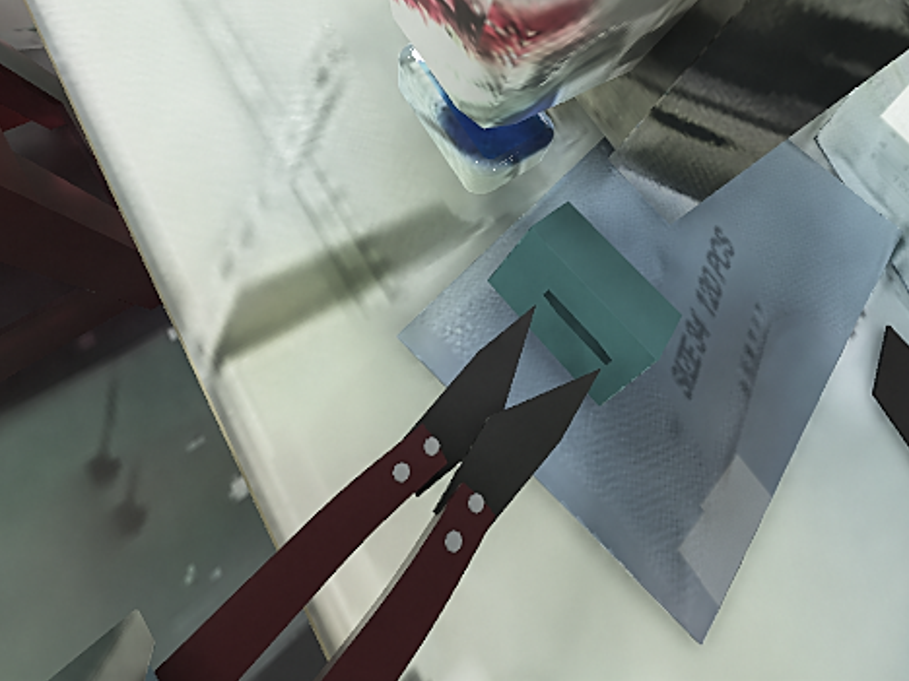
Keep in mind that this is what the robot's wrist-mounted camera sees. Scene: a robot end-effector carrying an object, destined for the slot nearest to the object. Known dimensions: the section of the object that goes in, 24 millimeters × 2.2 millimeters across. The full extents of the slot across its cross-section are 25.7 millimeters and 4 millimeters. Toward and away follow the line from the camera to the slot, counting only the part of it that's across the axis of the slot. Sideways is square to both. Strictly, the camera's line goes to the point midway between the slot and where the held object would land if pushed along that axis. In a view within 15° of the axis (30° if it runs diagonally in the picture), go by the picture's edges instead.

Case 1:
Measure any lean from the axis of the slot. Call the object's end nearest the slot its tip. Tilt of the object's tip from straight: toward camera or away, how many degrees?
Toward, 5°
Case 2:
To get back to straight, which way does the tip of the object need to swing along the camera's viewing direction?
Away from the camera
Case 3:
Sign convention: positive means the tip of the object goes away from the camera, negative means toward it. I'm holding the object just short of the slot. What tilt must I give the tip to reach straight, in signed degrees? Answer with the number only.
5
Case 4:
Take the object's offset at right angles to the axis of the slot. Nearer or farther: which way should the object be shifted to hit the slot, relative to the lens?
Farther
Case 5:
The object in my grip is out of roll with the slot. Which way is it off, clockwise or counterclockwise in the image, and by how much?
Counterclockwise, by 5°.
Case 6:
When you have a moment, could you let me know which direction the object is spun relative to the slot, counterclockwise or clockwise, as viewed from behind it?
Counterclockwise
